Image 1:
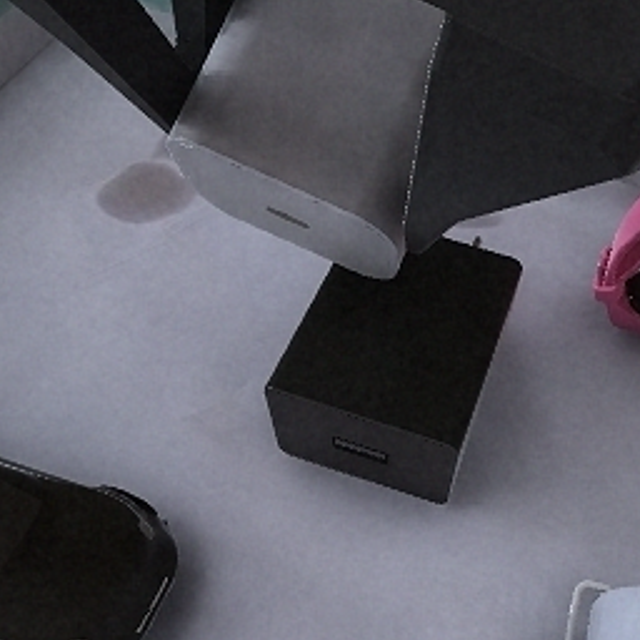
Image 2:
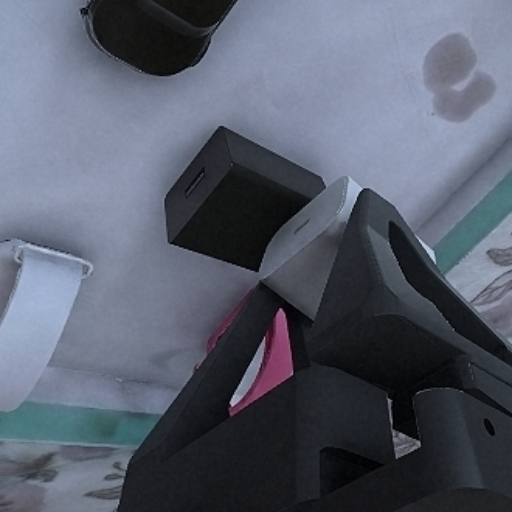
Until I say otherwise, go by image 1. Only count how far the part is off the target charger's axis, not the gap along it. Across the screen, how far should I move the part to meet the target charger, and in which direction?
13.3 mm to the right
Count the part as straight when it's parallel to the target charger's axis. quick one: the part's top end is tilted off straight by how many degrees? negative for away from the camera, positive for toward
+25°
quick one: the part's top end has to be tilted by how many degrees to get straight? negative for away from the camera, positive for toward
-25°
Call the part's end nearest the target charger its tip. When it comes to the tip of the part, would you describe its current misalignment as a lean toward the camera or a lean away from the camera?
Away
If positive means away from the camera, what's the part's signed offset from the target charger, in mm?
+28.3 mm
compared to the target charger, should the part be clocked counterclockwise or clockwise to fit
counterclockwise
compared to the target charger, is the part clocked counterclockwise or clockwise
clockwise
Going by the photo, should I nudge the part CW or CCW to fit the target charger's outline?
Nudge it 2° CCW.
